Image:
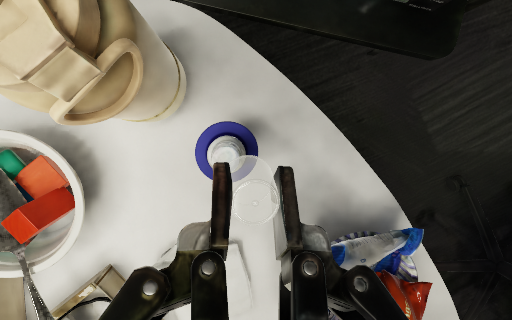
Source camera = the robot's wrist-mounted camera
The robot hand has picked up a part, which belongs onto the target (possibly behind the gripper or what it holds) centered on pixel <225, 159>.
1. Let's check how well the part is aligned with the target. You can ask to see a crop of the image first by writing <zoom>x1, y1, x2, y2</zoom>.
<zoom>200, 120, 300, 220</zoom>
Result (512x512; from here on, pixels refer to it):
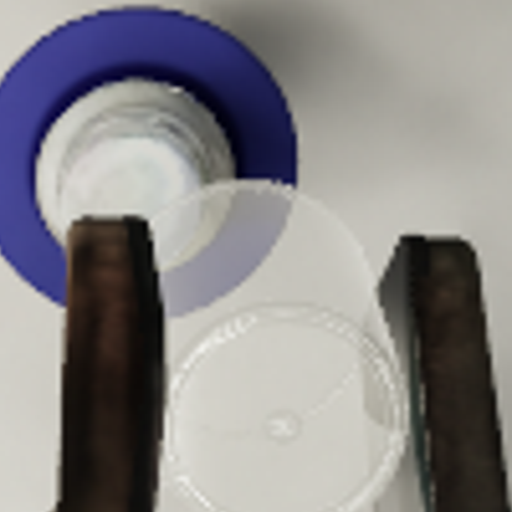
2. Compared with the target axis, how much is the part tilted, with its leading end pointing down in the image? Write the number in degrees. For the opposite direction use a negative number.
-6.0
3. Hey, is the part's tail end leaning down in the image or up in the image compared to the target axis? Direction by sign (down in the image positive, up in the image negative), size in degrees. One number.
+6.0
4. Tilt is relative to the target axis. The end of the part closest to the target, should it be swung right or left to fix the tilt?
It should be swung right.
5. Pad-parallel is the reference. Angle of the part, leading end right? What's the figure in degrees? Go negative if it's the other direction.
-0.2
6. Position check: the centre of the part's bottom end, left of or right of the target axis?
Right
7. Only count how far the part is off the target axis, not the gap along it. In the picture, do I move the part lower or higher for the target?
Move it higher in the picture.
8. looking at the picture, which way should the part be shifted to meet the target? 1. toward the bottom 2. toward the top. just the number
2
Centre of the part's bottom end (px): (243, 311)
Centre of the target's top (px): (131, 204)
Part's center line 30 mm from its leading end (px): (278, 414)
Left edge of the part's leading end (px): (107, 314)
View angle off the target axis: 6.4 degrees
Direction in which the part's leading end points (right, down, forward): [-0.13, -0.21, 0.97]
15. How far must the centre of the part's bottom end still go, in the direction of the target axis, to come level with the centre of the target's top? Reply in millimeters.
Unclear when looking along the axis: about 22 to 42 mm. A side view would help.
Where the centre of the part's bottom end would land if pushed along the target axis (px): (227, 262)
